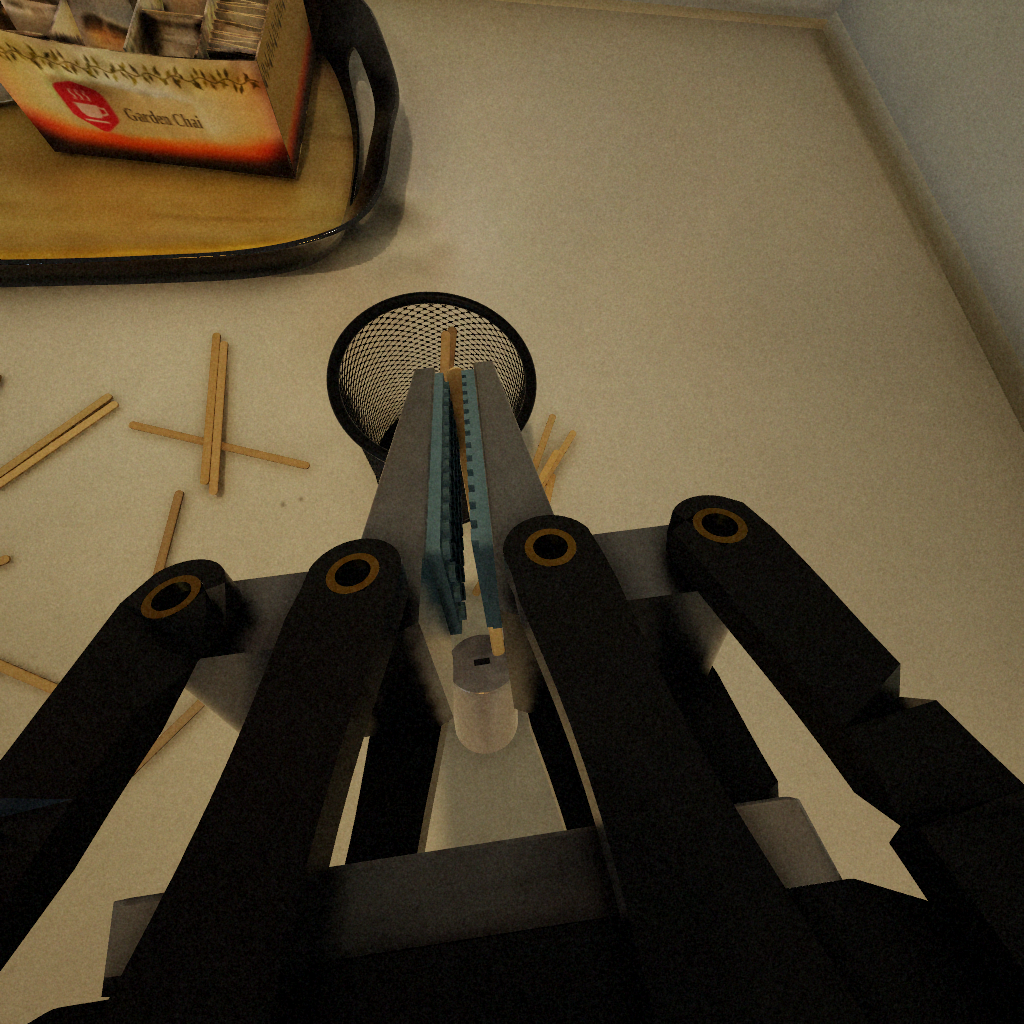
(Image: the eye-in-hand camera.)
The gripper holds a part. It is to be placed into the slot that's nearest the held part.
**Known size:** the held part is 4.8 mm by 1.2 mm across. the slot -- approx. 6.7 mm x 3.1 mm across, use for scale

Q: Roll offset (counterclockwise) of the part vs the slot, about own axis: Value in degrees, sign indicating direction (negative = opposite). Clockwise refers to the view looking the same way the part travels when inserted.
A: 6
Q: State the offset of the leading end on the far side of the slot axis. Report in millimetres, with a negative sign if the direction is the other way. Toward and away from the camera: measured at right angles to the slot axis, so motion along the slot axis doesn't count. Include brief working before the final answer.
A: Leading end at (499, 654), slot at (482, 661)
Gap along the axis ≈ 12.5 mm
Pushed straight in, it lands at (499, 674)
Its miss has a component of 14.5 px towards the camera
Scale that way ≈ 2.07 px/mm
Offset = 14.5 / 2.07 = 7.0 mm
Answer: -7.0
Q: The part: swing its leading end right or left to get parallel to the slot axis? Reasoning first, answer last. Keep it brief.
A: Leading end at (499, 654)
50 mm back along its center line: (483, 555)
If it were straight, that would be at (495, 553)
The difference has a component of 11.4 px left
At about 3.1 px/mm, that's 11.4 / 3.1 = 3.7 mm
Its tail end leans asin(3.7 / 50) = 4° that way, so its leading end points right
Answer: Left
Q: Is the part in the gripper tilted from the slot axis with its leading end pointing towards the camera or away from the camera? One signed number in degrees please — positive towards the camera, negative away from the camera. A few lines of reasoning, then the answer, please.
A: If it were straight, the part would be seen about 39° from end-on
It's seen about 38° from end-on
Its tail end leans 39 - 38 = 1° towards the camera, so its leading end points away from the camera
Answer: -1
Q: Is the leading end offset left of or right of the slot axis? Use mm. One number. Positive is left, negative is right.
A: -7.0
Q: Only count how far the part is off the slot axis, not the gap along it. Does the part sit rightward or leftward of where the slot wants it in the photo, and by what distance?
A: Rightward, 7.0 mm
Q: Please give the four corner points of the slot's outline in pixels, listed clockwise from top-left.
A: (473, 659), (489, 657), (490, 663), (474, 666)
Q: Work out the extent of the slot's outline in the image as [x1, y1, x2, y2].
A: [473, 657, 490, 666]
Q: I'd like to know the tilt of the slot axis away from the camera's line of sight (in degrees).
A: 38°
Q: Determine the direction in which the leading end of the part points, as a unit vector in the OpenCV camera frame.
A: [0.08, 0.82, 0.56]
